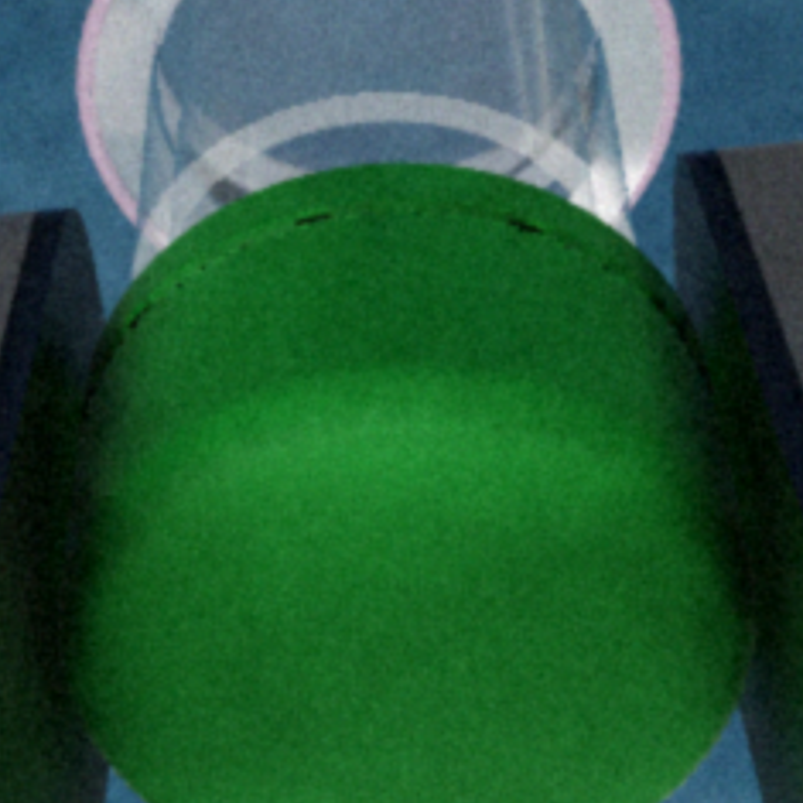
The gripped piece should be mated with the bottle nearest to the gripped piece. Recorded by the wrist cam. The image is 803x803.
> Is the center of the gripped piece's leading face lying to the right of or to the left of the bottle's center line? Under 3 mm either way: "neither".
neither
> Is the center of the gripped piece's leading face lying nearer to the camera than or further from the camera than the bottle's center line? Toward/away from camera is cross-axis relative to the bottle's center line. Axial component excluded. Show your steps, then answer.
Leading end at (396, 430), bottle at (384, 300)
Gap along the axis ≈ 4.1 mm
Pushed straight on, it lands at (394, 373)
Its miss has a component of 72.8 px further from the camera
Scale that way ≈ 14.88 px/mm
Offset = 72.8 / 14.88 = 4.9 mm
Answer: Further
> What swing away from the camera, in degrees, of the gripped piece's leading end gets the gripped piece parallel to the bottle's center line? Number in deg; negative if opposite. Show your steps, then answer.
If it were straight, the gripped piece would be seen about 45° from end-on
It's seen about 38° from end-on
Its tail end leans 45 - 38 = 7° nearer to the camera, so its leading end points further from the camera
Answer: -7
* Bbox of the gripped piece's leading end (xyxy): [83, 160, 710, 659]
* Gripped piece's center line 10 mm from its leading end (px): (402, 567)
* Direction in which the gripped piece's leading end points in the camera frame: [0.01, -0.55, 0.83]
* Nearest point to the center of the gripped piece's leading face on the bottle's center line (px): (386, 357)
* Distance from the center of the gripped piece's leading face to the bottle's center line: 4.9 mm
